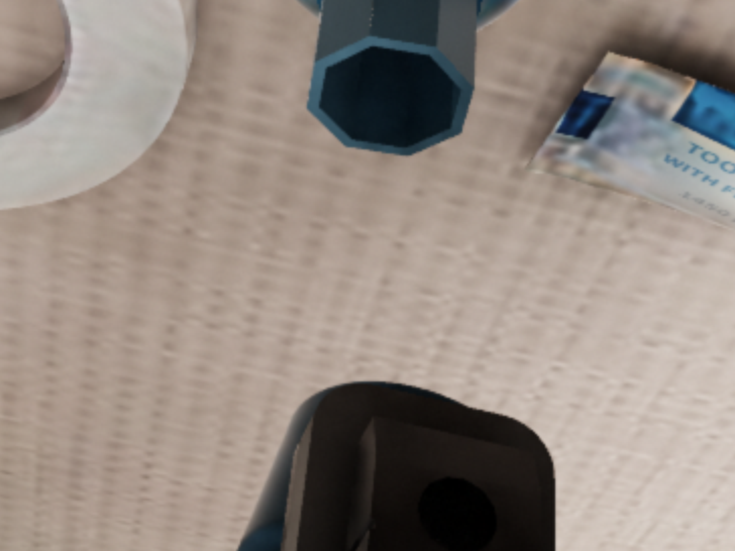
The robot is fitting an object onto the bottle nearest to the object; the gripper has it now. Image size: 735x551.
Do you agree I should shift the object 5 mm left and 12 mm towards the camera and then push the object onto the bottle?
No. Tilt the object's tail end 11.7° right and 3.8° away from the camera, pivoting on its leading end. Then make that move, and guide it straight on.
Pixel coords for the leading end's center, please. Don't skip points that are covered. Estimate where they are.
(407, 454)
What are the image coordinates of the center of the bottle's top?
(388, 99)
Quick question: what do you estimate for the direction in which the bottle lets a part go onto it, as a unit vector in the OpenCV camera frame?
[0.04, -0.72, 0.69]
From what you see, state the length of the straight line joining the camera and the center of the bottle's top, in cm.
16.5 cm
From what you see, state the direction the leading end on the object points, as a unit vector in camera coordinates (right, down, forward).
[0.24, -0.65, 0.73]
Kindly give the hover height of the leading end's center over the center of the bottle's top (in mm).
37 mm
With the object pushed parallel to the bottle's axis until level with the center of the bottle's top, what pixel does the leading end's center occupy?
(428, 175)
